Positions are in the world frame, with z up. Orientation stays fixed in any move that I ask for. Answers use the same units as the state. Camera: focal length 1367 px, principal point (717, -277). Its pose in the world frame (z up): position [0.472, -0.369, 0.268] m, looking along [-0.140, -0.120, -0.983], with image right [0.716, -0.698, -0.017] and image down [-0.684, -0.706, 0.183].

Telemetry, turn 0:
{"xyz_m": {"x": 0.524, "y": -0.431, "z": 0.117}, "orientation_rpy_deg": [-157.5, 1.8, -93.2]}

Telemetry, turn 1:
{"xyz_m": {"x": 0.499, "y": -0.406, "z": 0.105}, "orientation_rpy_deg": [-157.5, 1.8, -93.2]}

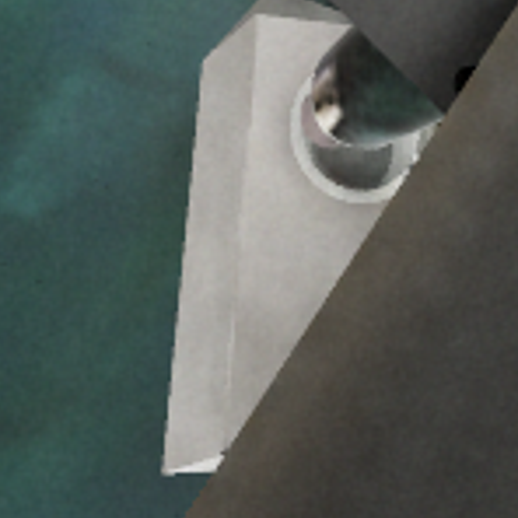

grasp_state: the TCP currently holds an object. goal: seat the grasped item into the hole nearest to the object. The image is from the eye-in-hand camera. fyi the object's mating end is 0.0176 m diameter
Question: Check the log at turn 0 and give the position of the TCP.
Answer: {"x": 0.524, "y": -0.431, "z": 0.117}
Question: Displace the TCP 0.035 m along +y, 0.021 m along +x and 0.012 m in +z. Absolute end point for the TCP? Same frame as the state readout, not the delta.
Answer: {"x": 0.520, "y": -0.371, "z": 0.117}
